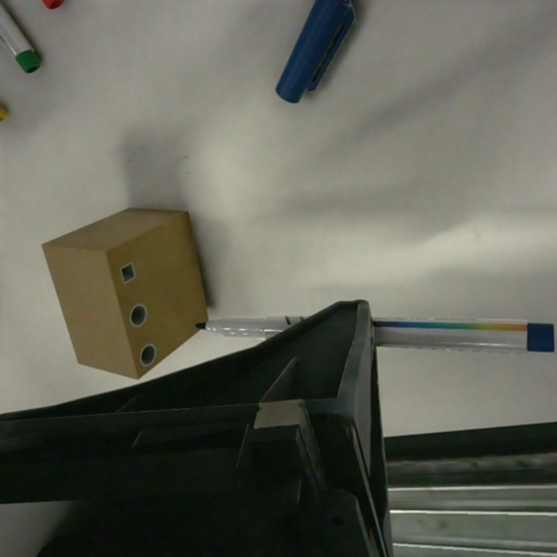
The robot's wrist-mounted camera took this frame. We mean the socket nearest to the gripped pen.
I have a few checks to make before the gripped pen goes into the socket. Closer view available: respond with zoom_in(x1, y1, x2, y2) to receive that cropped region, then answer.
zoom_in(100, 250, 270, 420)
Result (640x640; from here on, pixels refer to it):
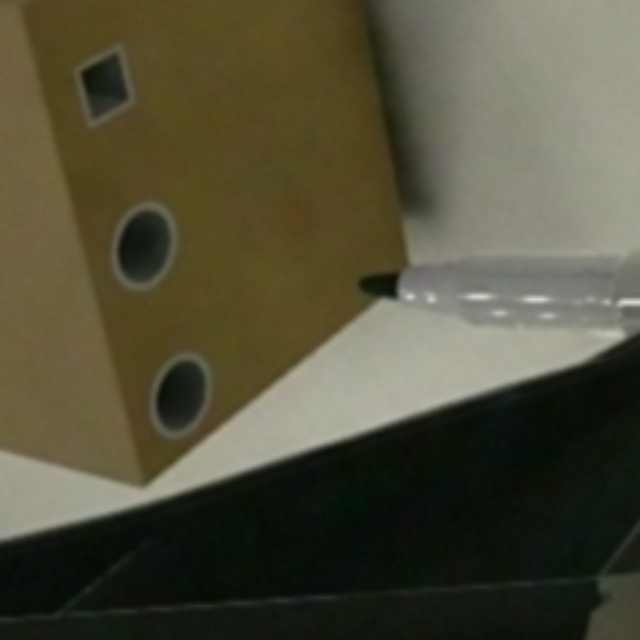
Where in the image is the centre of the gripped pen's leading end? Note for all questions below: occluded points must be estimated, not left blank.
(358, 284)
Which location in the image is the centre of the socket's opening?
(144, 246)
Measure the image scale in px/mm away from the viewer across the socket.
5.7
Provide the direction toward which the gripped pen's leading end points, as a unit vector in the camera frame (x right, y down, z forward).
[-0.88, 0.02, 0.47]
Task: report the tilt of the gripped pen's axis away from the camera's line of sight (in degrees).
53°
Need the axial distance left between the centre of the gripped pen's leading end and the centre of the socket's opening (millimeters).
34.8 mm
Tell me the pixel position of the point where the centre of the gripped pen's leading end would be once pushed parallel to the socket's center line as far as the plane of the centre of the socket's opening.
(132, 242)
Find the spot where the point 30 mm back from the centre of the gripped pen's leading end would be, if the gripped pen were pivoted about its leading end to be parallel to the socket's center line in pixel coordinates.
(582, 327)
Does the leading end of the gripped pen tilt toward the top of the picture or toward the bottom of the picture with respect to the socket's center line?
down
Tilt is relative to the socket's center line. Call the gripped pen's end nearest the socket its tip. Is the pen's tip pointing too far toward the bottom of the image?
Yes
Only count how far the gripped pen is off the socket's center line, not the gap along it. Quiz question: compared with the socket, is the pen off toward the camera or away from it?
Toward it
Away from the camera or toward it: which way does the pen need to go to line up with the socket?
away
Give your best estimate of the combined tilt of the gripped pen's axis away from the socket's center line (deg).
7°
